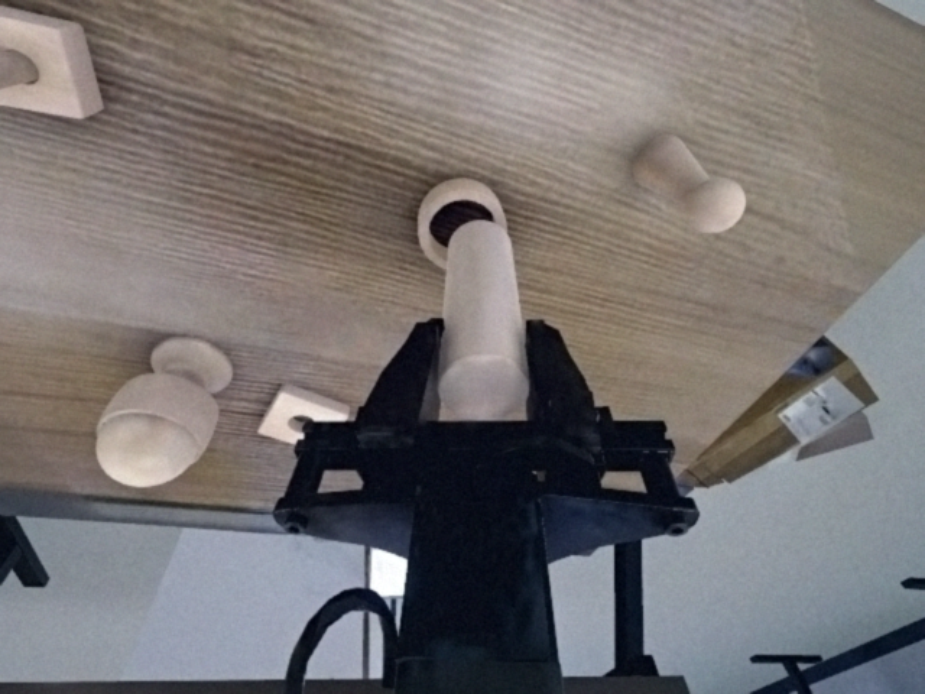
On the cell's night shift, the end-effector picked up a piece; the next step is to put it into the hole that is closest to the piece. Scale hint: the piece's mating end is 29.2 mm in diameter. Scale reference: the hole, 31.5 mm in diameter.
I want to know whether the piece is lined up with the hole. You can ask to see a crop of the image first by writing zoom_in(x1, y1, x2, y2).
zoom_in(330, 120, 650, 440)
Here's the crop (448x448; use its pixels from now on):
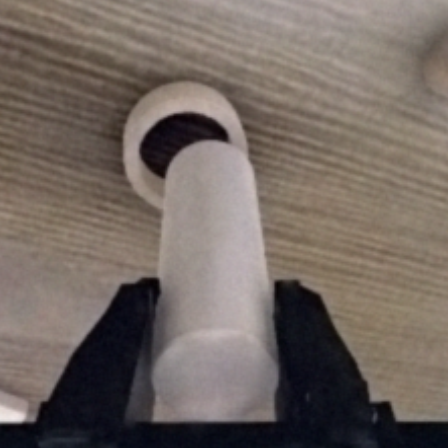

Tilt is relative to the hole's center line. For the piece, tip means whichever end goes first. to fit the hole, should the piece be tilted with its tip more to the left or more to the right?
left

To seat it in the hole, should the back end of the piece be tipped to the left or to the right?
right

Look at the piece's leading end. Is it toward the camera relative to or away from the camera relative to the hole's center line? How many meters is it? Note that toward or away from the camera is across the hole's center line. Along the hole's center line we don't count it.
0.0075 m away

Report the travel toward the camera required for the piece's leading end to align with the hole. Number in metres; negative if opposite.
0.0075
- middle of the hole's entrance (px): (186, 159)
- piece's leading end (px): (209, 181)
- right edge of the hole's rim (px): (234, 149)
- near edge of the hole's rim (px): (176, 113)
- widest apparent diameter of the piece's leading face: 88 px
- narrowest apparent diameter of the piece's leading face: 79 px
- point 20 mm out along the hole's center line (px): (191, 189)
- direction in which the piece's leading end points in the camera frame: [0.02, -0.66, 0.76]
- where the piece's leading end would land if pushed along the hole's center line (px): (208, 176)
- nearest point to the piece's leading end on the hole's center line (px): (187, 165)
